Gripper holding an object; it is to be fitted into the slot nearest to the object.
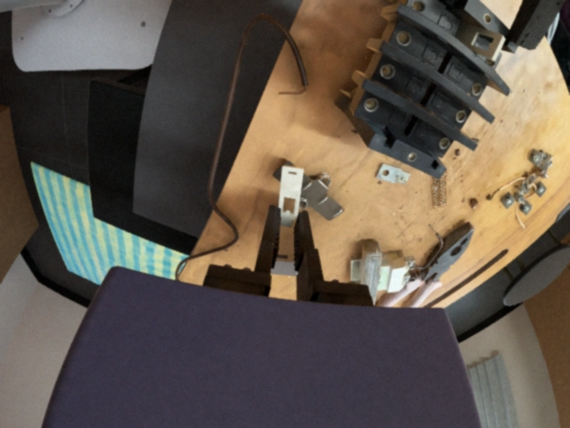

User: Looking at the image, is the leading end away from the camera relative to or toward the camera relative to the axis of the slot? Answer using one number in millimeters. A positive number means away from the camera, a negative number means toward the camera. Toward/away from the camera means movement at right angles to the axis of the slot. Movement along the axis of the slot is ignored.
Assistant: 9.5
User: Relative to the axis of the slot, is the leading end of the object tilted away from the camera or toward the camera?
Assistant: Toward
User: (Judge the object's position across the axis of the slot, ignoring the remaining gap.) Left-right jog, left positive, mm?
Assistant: 2.5 mm
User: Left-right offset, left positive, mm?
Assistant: -2.5 mm
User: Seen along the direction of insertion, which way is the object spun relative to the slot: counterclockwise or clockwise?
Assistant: It's spun clockwise.
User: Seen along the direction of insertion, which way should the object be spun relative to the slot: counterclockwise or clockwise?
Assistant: It should be spun counterclockwise.
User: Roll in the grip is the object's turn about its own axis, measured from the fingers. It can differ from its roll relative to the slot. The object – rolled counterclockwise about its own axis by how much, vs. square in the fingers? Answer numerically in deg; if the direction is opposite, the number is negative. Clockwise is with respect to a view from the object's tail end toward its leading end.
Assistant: -13
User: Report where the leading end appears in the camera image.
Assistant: (286, 226)
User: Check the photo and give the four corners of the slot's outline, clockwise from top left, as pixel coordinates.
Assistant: (268, 253), (287, 255), (287, 258), (268, 257)
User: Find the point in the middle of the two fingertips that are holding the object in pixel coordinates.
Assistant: (286, 218)
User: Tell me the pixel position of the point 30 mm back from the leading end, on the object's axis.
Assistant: (291, 181)
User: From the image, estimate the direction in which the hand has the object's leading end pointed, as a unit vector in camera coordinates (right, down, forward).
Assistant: [-0.09, 0.88, 0.46]
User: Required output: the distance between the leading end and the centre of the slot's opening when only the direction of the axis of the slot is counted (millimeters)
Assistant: 19.8 mm
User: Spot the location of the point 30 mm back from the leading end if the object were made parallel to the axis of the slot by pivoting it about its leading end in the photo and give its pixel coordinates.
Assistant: (292, 188)
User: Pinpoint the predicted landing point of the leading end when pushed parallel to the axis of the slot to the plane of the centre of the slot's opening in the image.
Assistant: (283, 246)
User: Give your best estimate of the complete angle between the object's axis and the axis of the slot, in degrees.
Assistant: 15°
